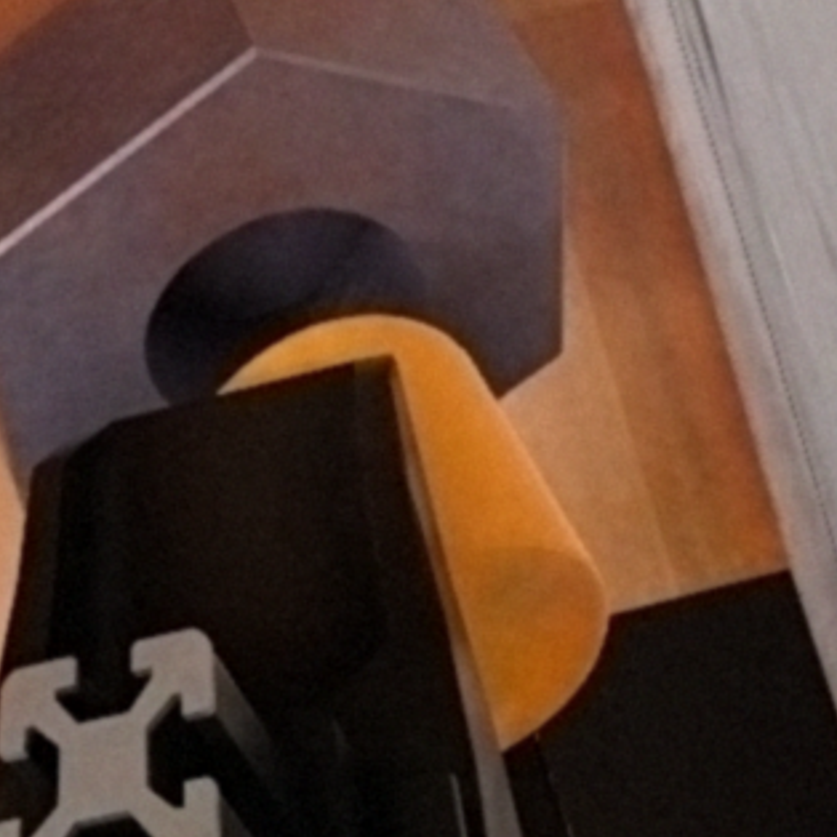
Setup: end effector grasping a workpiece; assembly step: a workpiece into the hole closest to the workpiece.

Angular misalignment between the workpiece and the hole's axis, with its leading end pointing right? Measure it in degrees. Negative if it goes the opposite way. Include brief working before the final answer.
Leading end at (333, 427)
10 mm back along its center line: (378, 519)
If it were straight, that would be at (372, 522)
The difference has a component of 6.1 px right
At about 12.63 px/mm, that's 6.1 / 12.63 = 0.5 mm
Its rear end leans asin(0.5 / 10) = 3° that way, so its leading end points left
Final answer: -3
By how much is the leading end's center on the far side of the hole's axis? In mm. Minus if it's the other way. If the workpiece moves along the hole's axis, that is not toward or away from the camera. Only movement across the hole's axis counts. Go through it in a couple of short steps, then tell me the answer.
Leading end at (333, 427), hole at (290, 322)
Gap along the axis ≈ 15.2 mm
Pushed straight in, it lands at (282, 303)
Its miss has a component of 21.1 px closer to the camera
Scale that way ≈ 7.39 px/mm
Offset = 21.1 / 7.39 = 2.9 mm
Final answer: -2.9
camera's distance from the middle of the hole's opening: 15.5 cm
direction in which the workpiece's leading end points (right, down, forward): [-0.34, -0.53, 0.78]
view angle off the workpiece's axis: 52°
